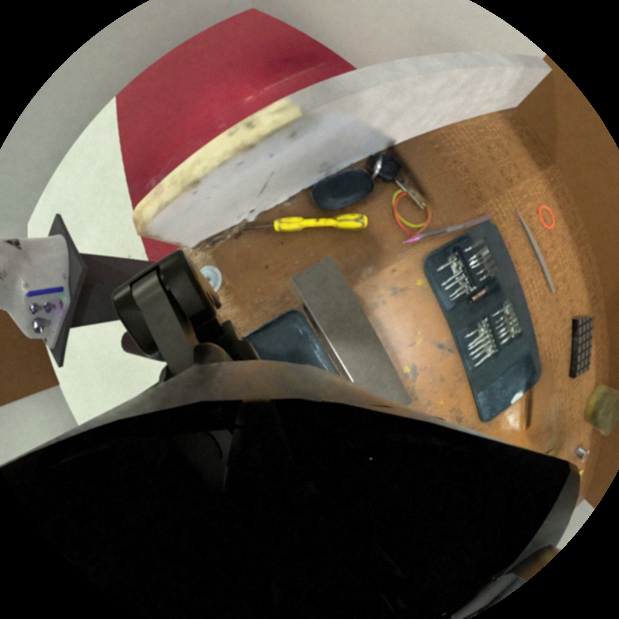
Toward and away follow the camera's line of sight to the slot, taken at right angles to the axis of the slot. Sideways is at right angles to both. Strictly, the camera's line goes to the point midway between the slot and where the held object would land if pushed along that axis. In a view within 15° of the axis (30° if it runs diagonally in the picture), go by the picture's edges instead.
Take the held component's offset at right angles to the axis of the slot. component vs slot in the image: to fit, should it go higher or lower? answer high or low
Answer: low
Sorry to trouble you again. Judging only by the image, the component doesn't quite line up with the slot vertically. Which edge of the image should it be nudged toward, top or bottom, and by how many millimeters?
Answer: Bottom, 4.1 mm
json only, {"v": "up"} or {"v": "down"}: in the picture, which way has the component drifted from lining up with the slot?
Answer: {"v": "up"}
